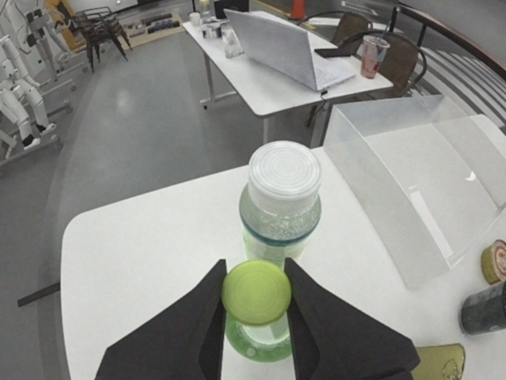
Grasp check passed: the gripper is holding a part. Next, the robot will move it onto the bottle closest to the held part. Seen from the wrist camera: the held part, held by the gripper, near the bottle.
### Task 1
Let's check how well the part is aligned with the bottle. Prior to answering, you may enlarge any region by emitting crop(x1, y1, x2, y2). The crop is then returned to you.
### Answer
crop(230, 230, 360, 360)
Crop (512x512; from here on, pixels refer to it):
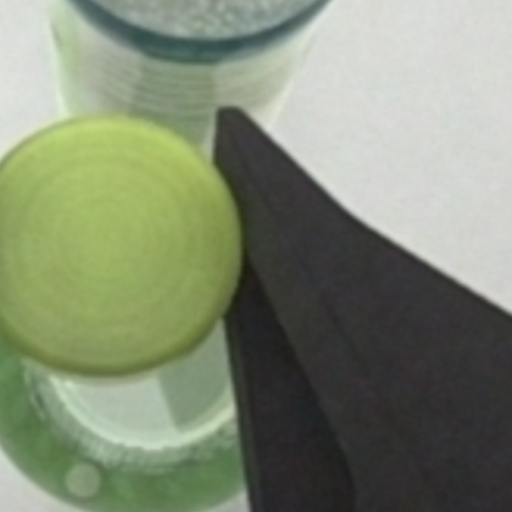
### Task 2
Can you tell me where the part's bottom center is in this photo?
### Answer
x=104, y=260
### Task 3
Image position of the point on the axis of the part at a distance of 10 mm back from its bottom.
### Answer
x=103, y=243
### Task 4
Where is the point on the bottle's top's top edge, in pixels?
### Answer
x=153, y=247
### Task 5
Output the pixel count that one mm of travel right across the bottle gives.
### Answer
7.8
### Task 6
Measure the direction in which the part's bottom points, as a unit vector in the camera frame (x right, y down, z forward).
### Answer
[0.02, 0.60, 0.80]
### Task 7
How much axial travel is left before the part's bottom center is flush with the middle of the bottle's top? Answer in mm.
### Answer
Hard to tell from nearly end-on: probably 7 to 20 mm. A side view would settle it.
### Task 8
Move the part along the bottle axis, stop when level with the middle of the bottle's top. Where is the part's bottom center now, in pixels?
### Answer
x=104, y=276
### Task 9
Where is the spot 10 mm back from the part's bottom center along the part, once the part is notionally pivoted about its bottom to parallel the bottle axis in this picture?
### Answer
x=103, y=246
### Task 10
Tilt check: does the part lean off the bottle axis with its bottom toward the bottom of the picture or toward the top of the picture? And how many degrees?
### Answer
down, 2°
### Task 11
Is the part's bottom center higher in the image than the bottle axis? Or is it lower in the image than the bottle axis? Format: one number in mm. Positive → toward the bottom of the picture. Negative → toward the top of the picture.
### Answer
-9
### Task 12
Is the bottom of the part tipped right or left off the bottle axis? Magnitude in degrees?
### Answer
0°
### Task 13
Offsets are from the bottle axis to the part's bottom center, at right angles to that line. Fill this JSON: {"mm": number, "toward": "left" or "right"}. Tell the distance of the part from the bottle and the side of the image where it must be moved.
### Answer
{"mm": 6, "toward": "right"}
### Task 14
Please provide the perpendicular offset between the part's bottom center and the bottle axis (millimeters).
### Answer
11 mm
